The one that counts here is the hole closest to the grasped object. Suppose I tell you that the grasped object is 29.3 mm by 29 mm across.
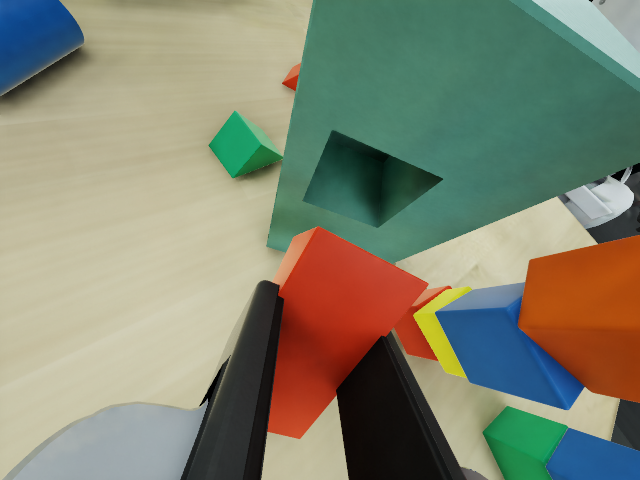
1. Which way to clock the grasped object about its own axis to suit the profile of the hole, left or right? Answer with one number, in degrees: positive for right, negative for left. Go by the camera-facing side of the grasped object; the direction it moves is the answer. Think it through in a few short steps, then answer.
Across its leading end, its midline runs from (302, 232) to (390, 275)
Matched to the hole, that would run from (302, 232) to (393, 276)
So it's rolled about 5° right
Answer: -5
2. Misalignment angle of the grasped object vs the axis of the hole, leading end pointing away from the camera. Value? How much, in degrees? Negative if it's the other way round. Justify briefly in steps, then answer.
If it were straight, the grasped object would be seen about 68° from end-on
It's seen about 81° from end-on
Its tail end leans 81 - 68 = 13° farther from the camera, so its leading end points closer to the camera
Answer: -13
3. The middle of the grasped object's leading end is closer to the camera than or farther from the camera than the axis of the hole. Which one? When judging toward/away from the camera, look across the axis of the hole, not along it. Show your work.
Leading end at (349, 255), hole at (361, 191)
Gap along the axis ≈ 19.5 mm
Pushed straight in, it lands at (357, 199)
Its miss has a component of 8.0 px farther from the camera
Scale that way ≈ 2.07 px/mm
Offset = 8.0 / 2.07 = 3.9 mm
Answer: farther
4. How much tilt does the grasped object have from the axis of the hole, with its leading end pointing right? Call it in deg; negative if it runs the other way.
+14
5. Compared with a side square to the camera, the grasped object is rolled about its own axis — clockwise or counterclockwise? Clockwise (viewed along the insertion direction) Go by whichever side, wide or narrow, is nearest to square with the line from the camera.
clockwise
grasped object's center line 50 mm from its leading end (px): (269, 446)
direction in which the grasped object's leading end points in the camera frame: [0.40, -0.90, 0.17]
